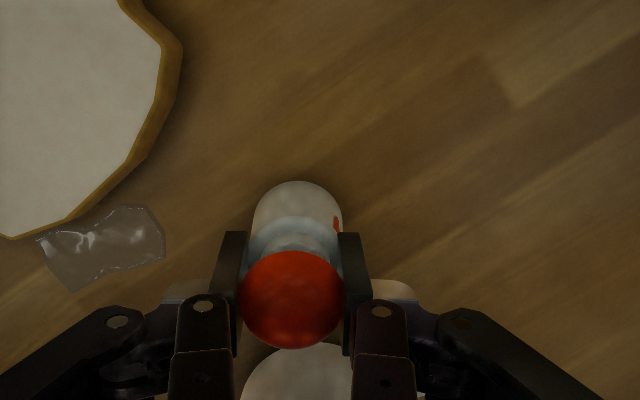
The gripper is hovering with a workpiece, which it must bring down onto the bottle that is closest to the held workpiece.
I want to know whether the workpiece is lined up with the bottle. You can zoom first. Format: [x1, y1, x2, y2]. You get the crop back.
[210, 190, 370, 350]
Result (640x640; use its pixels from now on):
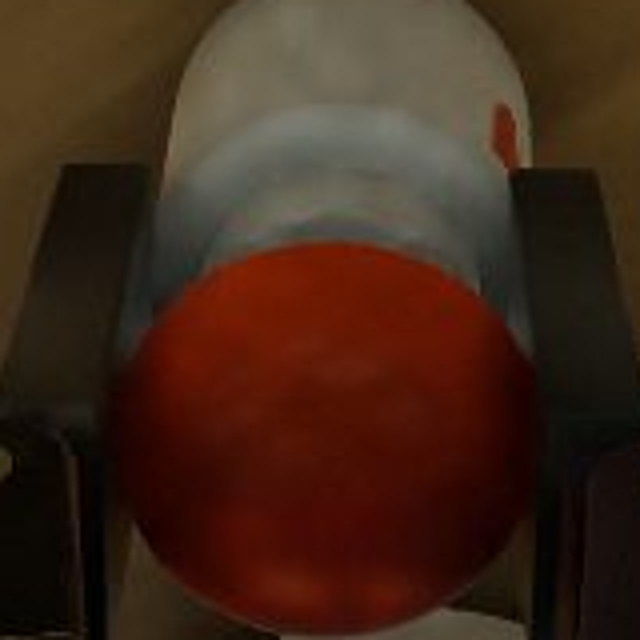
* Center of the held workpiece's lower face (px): (329, 415)
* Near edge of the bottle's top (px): (346, 210)
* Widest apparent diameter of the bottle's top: 297 px
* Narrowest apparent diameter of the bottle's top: 269 px
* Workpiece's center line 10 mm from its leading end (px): (327, 502)
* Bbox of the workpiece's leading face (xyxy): [121, 236, 534, 580]
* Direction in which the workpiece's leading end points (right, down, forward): [-0.04, -0.42, 0.91]
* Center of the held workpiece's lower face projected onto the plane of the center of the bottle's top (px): (332, 379)

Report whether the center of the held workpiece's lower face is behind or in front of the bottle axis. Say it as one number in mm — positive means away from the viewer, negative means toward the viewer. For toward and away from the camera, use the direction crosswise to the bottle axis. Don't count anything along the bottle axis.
2.4

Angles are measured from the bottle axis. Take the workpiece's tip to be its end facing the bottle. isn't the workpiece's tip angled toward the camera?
yes

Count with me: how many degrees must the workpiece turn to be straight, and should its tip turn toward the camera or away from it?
8.5 degrees, away from the camera.
